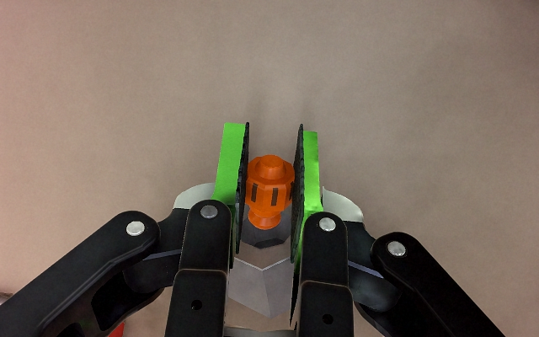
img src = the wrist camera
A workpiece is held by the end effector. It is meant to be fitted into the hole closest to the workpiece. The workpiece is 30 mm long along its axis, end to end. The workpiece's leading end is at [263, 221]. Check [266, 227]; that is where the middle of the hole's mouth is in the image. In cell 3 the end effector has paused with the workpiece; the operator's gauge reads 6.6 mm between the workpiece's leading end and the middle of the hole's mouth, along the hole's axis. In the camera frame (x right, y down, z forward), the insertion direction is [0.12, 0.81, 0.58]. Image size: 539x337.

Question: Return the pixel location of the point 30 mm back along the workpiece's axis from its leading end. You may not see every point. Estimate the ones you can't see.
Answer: [271, 160]
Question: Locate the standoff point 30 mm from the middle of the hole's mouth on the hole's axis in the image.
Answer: [256, 169]
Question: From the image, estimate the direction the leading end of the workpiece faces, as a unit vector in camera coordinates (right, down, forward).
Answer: [-0.10, 0.80, 0.59]
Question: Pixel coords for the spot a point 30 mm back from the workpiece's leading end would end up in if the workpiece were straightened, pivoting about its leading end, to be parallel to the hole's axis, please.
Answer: [253, 160]
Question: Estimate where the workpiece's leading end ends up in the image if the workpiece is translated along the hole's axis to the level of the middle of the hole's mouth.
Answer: [265, 233]
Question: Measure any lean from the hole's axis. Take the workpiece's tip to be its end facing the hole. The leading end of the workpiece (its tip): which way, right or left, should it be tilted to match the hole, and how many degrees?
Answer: Right, 12°
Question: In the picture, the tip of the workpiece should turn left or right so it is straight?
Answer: right
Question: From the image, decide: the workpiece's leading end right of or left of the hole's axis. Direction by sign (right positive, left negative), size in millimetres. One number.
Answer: -0.5
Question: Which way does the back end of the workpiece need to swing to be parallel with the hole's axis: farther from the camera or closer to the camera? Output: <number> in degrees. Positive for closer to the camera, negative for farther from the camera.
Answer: -3
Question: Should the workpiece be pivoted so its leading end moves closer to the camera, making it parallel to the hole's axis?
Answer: yes
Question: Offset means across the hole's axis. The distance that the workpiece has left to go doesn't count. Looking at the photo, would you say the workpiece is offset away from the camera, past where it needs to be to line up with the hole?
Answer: No
